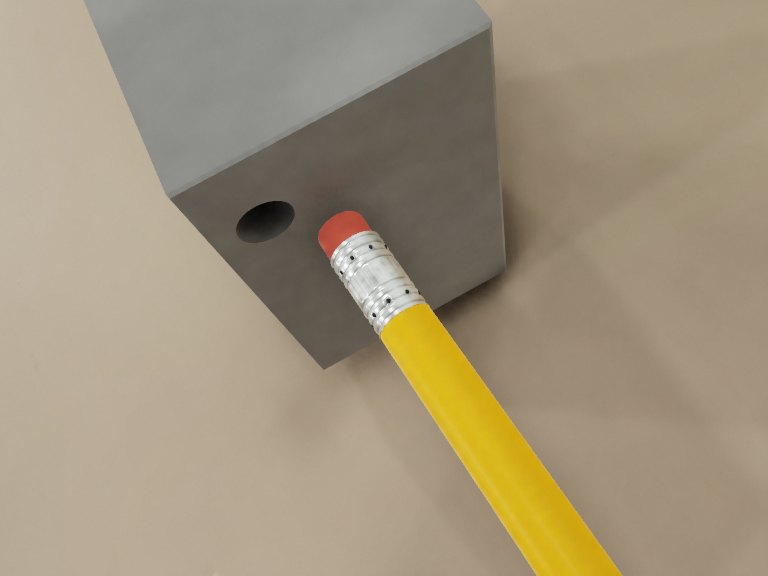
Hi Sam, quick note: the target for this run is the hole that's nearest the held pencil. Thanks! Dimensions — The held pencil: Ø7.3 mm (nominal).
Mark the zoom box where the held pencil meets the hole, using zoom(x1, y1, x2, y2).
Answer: zoom(110, 50, 540, 480)
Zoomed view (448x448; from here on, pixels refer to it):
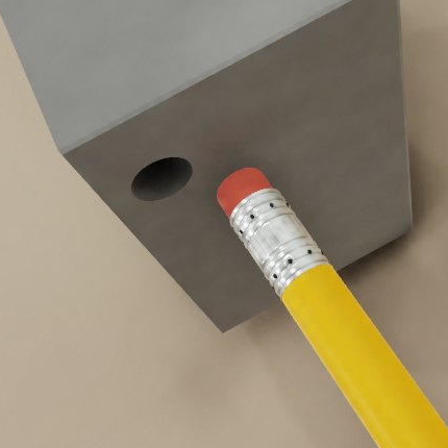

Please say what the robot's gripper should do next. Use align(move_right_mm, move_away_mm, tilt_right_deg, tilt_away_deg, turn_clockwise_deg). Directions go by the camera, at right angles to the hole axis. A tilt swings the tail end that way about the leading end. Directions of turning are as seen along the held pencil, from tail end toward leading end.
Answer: align(-8.3, 0.7, -5, 0, 0)
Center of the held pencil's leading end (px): (237,183)
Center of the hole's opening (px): (162,179)
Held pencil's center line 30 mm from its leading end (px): (370,377)
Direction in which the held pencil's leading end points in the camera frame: [-0.51, -0.74, 0.43]
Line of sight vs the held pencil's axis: 58°
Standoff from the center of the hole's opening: 6.3 mm
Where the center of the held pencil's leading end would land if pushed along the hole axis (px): (217,147)
